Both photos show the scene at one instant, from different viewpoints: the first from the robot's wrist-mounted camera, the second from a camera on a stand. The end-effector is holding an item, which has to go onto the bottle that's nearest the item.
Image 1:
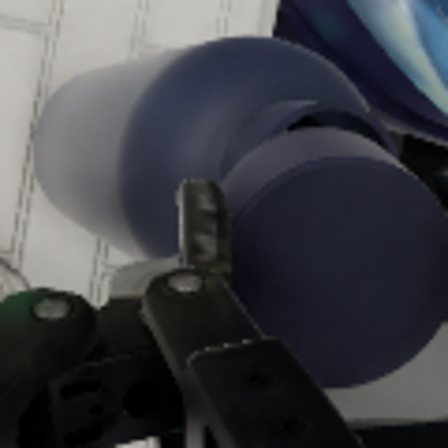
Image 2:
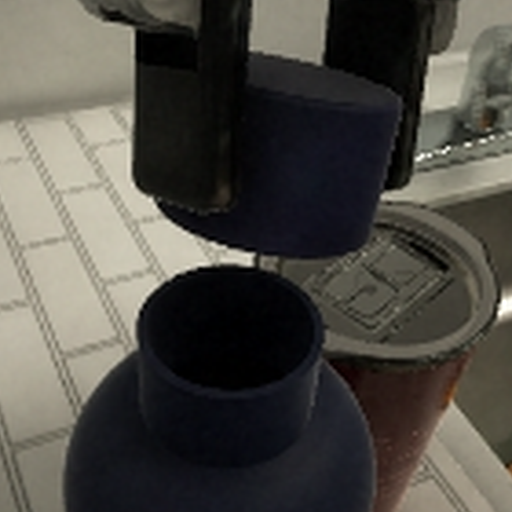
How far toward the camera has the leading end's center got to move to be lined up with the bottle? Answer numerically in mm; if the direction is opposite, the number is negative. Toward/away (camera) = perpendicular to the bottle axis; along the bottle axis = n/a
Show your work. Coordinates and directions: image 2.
Image 2: leading end at (263, 215), bottle at (231, 325)
Image 1: leading end at (314, 232), bottle at (331, 184)
Let g be the gap along the axis, d the offset away from image 2's camera, and s the offset to the right in image 2
s ≈ 4.6 mm
In image 2 it looks 21.6 mm out along the axis: 0.7 g + 0.71 d - 0.02 s = 21.6
In image 1 it looks 9.8 mm across the axis (down is positive): 0.88 d - 0.47 s = 9.8
Solving: g = 17.2 mm, d = 13.6 mm
Final answer: 13.6
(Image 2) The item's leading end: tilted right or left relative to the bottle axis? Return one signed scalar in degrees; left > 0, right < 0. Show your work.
Leading end at (263, 215)
20 mm back along its center line: (282, 114)
If it were straight, that would be at (271, 124)
The difference has a component of 11.4 px right
At about 5.56 px/mm, that's 11.4 / 5.56 = 2.1 mm
Its rear end leans asin(2.1 / 20) = 6° that way, so its leading end points left
Final answer: 6
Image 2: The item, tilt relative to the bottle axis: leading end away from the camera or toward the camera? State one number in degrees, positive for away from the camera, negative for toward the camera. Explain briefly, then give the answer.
If it were straight, the item would be seen about 53° from end-on
It's seen about 71° from end-on
Its rear end leans 71 - 53 = 18° away from the camera, so its leading end points toward the camera
Final answer: -18
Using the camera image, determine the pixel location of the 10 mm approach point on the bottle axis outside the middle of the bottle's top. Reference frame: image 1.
(352, 187)
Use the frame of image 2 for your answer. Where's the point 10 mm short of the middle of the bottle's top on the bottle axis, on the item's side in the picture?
(234, 287)
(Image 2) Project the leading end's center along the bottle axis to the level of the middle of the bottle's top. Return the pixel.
(258, 280)
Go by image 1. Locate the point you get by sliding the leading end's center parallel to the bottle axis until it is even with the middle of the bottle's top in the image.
(280, 222)
